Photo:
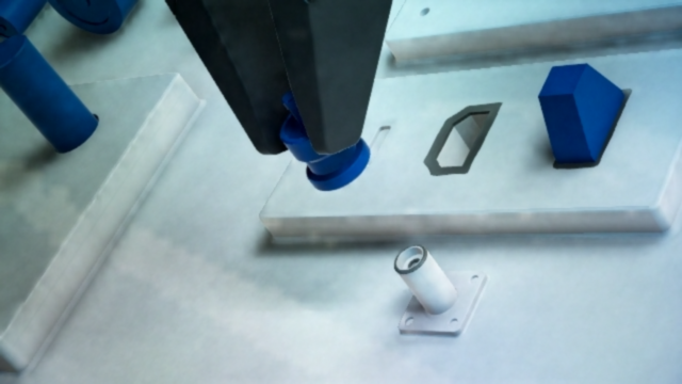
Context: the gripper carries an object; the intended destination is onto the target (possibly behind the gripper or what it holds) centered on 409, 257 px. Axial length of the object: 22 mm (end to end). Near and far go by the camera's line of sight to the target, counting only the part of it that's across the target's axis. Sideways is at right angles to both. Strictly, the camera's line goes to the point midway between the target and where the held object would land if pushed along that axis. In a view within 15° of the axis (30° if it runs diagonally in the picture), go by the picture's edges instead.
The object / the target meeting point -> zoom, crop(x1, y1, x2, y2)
crop(230, 10, 540, 320)
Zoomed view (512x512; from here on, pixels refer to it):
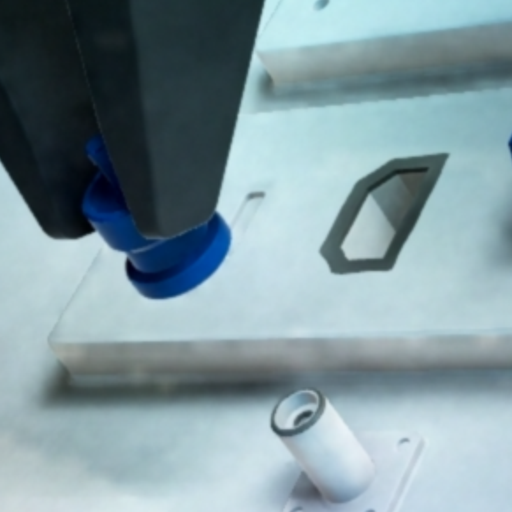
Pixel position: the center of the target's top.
(296, 409)
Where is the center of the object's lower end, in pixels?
(184, 260)
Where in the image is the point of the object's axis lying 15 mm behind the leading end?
(125, 180)
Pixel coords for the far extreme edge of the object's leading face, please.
(166, 236)
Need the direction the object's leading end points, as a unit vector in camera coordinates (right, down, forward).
[0.50, 0.67, 0.55]
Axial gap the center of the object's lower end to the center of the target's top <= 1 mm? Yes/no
no
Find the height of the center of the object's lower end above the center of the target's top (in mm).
26 mm
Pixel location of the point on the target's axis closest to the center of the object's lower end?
(198, 278)
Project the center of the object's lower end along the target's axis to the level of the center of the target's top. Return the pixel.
(281, 390)
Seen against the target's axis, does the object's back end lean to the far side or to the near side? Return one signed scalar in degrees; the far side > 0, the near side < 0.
0
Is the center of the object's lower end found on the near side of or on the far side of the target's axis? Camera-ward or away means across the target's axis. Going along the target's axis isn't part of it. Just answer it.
far side
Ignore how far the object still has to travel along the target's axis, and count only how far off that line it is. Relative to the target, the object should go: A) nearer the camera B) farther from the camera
A
